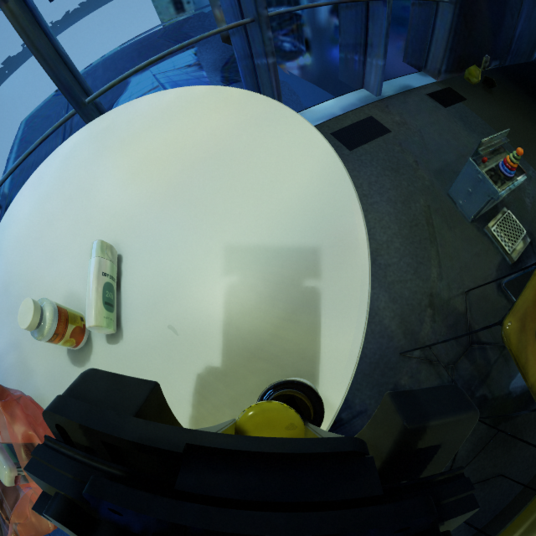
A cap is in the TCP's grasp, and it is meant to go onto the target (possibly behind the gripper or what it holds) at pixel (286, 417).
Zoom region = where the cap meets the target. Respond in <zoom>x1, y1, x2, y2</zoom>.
<zoom>200, 360, 350, 510</zoom>
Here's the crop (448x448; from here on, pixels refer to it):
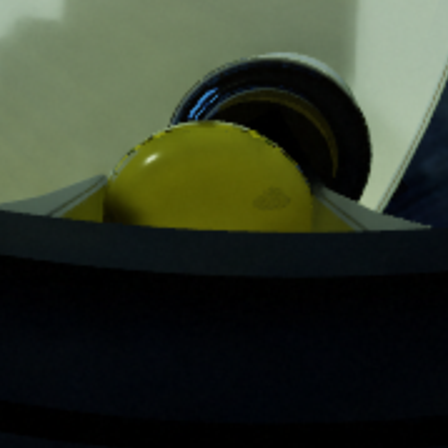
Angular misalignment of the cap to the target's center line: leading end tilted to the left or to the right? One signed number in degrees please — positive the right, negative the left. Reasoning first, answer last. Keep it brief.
Leading end at [207, 216]
10 mm back along its center line: [206, 226]
If it were straight, that would be at [199, 226]
The difference has a component of 7.4 px to the right
At about 5.4 px/mm, that's 7.4 / 5.4 = 1.4 mm
Its rear end leans asin(1.4 / 10) = 8° that way, so its leading end points to the left
Final answer: -8
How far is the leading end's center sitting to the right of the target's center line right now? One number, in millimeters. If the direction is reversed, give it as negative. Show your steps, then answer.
Leading end at [207, 216], target at [257, 172]
Gap along the axis ≈ 11.0 mm
Pushed straight on, it lands at [214, 205]
Its miss has a component of 42.9 px to the left
Scale that way ≈ 4.79 px/mm
Offset = 42.9 / 4.79 = 9.0 mm
Final answer: -9.0
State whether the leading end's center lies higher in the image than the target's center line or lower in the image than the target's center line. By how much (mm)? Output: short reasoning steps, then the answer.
Leading end at [207, 216], target at [257, 172]
Gap along the axis ≈ 11.0 mm
Pushed straight on, it lands at [214, 205]
Its miss has a component of 34.0 px toward the bottom of the picture
Scale that way ≈ 4.49 px/mm
Offset = 34.0 / 4.49 = 7.6 mm
Final answer: lower, 7.6 mm
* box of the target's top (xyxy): [183, 100, 333, 242]
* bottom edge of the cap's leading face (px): [207, 307]
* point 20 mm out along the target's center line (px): [248, 188]
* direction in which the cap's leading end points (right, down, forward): [0.01, 0.40, 0.92]
